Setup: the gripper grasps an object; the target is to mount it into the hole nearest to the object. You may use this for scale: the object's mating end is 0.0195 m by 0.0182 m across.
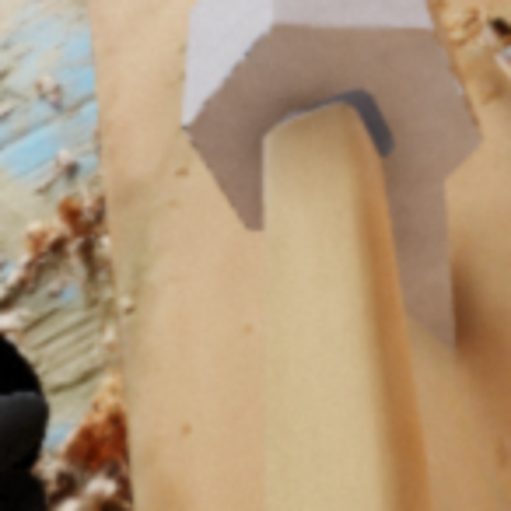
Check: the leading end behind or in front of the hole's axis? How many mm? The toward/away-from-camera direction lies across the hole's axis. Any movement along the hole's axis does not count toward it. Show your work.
Leading end at (321, 141), hole at (336, 136)
Gap along the axis ≈ 3.8 mm
Pushed straight in, it lands at (320, 128)
Its miss has a component of 10.0 px toward the viewer
Scale that way ≈ 3.82 px/mm
Offset = 10.0 / 3.82 = 2.6 mm
So: in front, 2.6 mm
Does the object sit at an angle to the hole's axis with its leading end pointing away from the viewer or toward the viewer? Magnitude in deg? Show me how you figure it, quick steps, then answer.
Leading end at (321, 141)
50 mm back along its center line: (339, 357)
If it were straight, that would be at (351, 374)
The difference has a component of 17.5 px toward the viewer
At about 4.46 px/mm, that's 17.5 / 4.46 = 3.9 mm
Its tail end leans asin(3.9 / 50) = 4° that way, so its leading end points away from the viewer
So: away, 4 degrees
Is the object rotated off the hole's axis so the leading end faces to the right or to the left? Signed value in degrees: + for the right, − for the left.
+2
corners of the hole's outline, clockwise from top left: (270, 121), (365, 83), (400, 151), (308, 186)
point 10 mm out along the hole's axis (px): (341, 172)
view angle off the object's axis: 38 degrees
